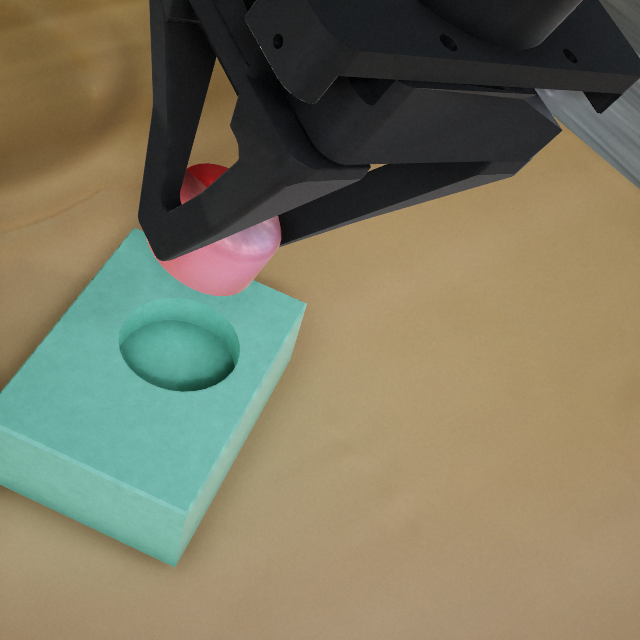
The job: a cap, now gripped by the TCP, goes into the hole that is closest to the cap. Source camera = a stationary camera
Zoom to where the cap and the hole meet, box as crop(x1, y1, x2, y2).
crop(60, 170, 340, 450)
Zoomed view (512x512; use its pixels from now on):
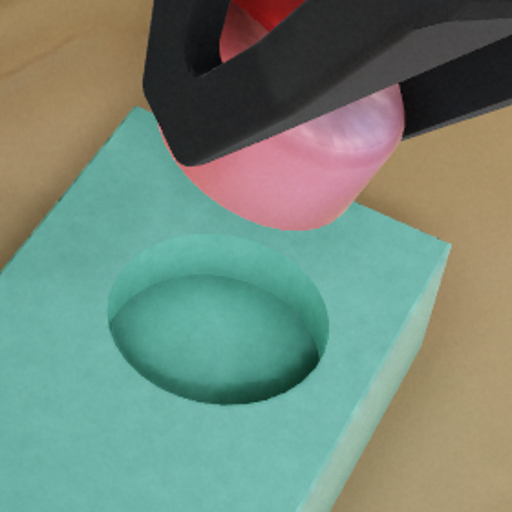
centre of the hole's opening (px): (219, 316)
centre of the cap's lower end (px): (258, 141)
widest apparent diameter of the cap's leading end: 225 px
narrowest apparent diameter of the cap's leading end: 141 px
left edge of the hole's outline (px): (107, 298)
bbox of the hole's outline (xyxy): [107, 234, 329, 404]
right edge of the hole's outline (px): (329, 334)
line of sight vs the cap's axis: 49°
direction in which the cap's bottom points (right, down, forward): [-0.52, 0.56, 0.64]
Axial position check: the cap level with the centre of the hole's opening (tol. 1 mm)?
no
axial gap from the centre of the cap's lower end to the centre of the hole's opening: 28.5 mm
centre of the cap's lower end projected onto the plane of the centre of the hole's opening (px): (237, 265)
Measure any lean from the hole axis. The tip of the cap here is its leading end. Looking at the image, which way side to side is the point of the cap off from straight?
Left
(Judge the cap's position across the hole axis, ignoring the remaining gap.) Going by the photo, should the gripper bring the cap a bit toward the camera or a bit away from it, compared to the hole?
A bit toward the camera, 10.8 mm.
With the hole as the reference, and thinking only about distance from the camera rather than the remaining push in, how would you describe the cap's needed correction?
Closer to the camera
